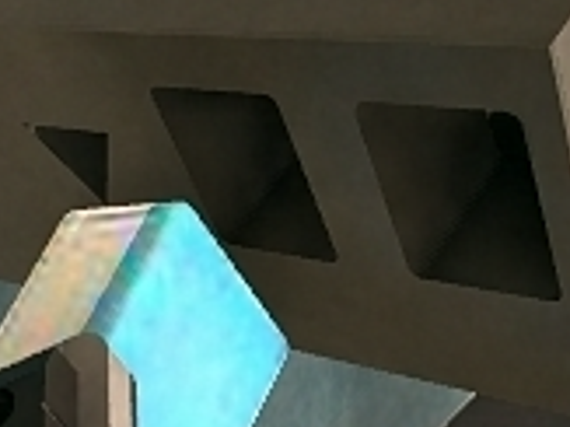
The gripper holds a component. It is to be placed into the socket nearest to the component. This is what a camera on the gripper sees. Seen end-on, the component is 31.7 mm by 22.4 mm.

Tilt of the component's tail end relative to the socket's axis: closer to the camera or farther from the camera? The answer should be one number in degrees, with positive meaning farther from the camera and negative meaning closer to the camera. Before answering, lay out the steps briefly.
If it were straight, the component would be seen about 62° from end-on
It's seen about 60° from end-on
Its tail end leans 62 - 60 = 2° closer to the camera, so its leading end points farther from the camera
Final answer: -2
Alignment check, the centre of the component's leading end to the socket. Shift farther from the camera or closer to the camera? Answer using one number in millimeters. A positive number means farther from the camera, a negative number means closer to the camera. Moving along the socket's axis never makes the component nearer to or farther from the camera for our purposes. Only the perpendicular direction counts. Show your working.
Leading end at (182, 275), socket at (245, 176)
Gap along the axis ≈ 21.4 mm
Pushed straight in, it lands at (263, 169)
Its miss has a component of 16.6 px closer to the camera
Scale that way ≈ 3.87 px/mm
Offset = 16.6 / 3.87 = 4.3 mm
Final answer: 4.3
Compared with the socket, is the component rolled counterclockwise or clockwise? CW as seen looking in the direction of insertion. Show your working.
Across its leading end, its midline runs from (124, 199) to (234, 344)
Matched to the socket, that would run from (135, 199) to (223, 343)
So it's rolled about 7° counterclockwise
Final answer: counterclockwise
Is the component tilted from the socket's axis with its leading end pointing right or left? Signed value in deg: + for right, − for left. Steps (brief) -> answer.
Leading end at (182, 275)
10 mm back along its center line: (152, 332)
If it were straight, that would be at (143, 327)
The difference has a component of 9.8 px right
At about 7.15 px/mm, that's 9.8 / 7.15 = 1.4 mm
Its tail end leans asin(1.4 / 10) = 8° that way, so its leading end points left
Final answer: -8
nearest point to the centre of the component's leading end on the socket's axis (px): (165, 280)
